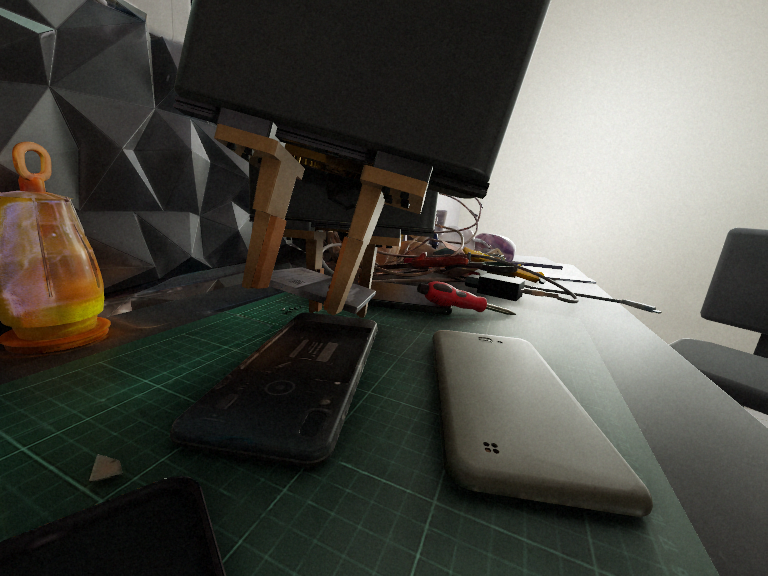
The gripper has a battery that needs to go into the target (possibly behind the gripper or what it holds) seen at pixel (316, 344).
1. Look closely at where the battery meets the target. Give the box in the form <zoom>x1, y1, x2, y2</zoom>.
<zoom>260, 210, 470, 420</zoom>
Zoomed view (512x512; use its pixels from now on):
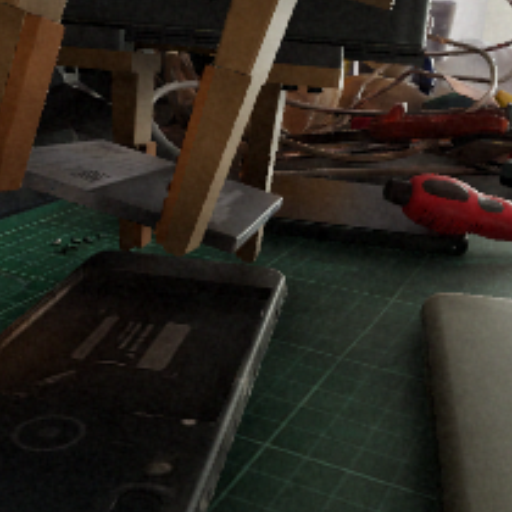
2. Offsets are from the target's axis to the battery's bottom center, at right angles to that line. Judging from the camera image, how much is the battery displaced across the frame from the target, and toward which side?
3.1 mm toward the right
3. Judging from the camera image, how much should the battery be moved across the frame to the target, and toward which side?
3.1 mm toward the left
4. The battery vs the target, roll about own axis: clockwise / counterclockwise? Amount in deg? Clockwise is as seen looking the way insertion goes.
clockwise, 1°
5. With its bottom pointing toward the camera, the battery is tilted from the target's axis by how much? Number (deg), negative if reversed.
4
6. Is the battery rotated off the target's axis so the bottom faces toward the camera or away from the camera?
toward
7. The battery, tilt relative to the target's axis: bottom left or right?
left
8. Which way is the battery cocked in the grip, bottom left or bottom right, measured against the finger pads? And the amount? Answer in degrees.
Unclear from this view: probably between 15° left and 25° right. A closer look or another angle would help.
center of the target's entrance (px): (136, 329)
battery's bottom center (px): (152, 192)
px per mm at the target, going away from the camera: 1.6
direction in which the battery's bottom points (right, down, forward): [-0.29, 0.95, 0.13]
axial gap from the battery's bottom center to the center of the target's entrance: 38.5 mm
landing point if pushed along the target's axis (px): (148, 329)
